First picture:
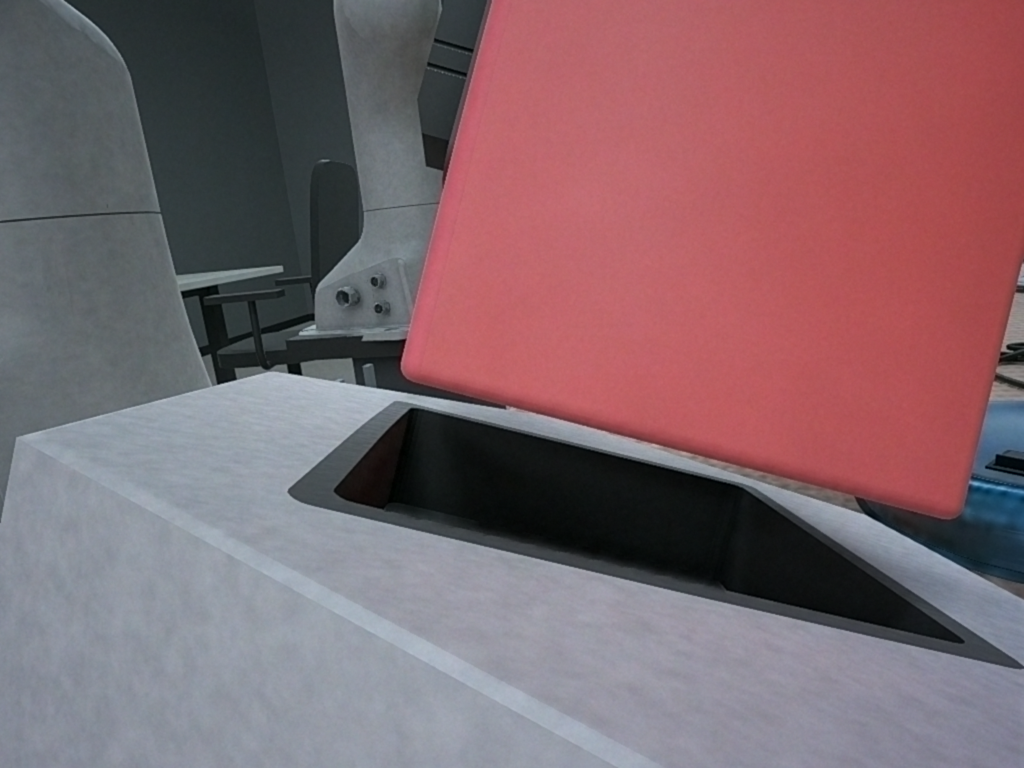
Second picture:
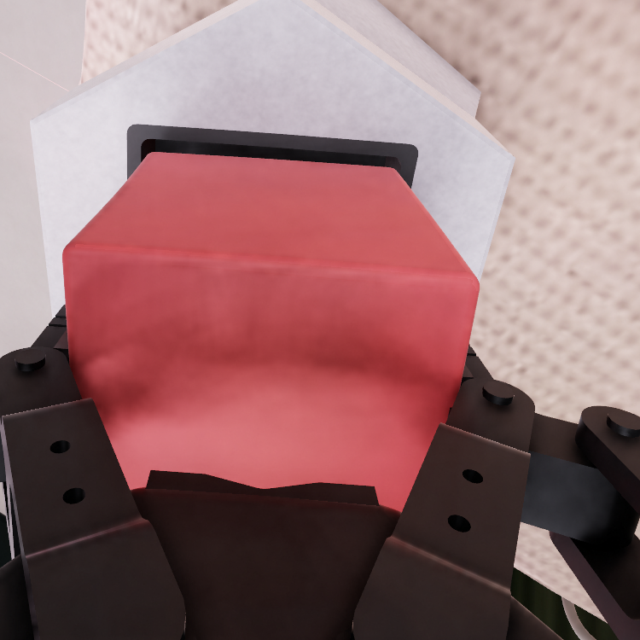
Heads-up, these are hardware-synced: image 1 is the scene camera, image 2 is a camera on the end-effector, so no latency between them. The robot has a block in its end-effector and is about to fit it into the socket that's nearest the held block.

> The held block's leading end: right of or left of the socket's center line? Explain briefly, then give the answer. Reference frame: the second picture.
Leading end at (261, 272), socket at (260, 261)
Gap along the axis ≈ 9.5 mm
Pushed straight in, it lands at (262, 256)
Its miss has a component of 2.2 px right
Scale that way ≈ 3.15 px/mm
Offset = 2.2 / 3.15 = 0.7 mm
So: right

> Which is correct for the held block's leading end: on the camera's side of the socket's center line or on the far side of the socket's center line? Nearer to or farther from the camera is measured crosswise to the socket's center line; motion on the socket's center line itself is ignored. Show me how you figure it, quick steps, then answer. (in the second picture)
The second picture: leading end at (261, 272), socket at (260, 261)
The first picture: leading end at (621, 433), socket at (605, 489)
Let g be the gap along the axis, d the offset away from the second picture's camera, and s the offset to the right in the second picture
s ≈ 0.7 mm
In the second picture it looks 3.2 mm out along the axis: 0.51 g + 0.86 d = 3.2
In the first picture it looks 9.7 mm out along the axis: 0.98 g - 0.19 d + 0.05 s = 9.7
Solving: g = 9.5 mm, d = -1.9 mm
So: camera's side

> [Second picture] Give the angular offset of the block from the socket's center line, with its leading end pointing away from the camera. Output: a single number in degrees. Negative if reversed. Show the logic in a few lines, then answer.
Leading end at (261, 272)
50 mm back along its center line: (259, 368)
If it were straight, that would be at (254, 387)
The difference has a component of 18.6 px towards the camera
At about 3.45 px/mm, that's 18.6 / 3.45 = 5.4 mm
Its back end leans asin(5.4 / 50) = 6° that way, so its leading end points away from the camera
So: 6

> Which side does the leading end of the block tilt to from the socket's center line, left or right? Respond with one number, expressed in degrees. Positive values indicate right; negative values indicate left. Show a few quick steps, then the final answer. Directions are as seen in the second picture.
Leading end at (261, 272)
50 mm back along its center line: (259, 368)
If it were straight, that would be at (254, 387)
The difference has a component of 3.3 px right
At about 4.48 px/mm, that's 3.3 / 4.48 = 0.7 mm
Its back end leans asin(0.7 / 50) = 1° that way, so its leading end points left
So: -1

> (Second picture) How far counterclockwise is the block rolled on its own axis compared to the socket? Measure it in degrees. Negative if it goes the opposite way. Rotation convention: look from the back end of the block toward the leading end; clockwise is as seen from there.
0

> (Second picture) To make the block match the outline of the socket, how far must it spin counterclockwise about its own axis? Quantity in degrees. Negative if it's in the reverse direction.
0
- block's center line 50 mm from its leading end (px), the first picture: (694, 148)
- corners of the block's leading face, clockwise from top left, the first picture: (391, 378), (428, 382), (738, 462), (969, 527)
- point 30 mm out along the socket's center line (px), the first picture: (651, 314)
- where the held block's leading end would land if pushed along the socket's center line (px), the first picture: (607, 487)
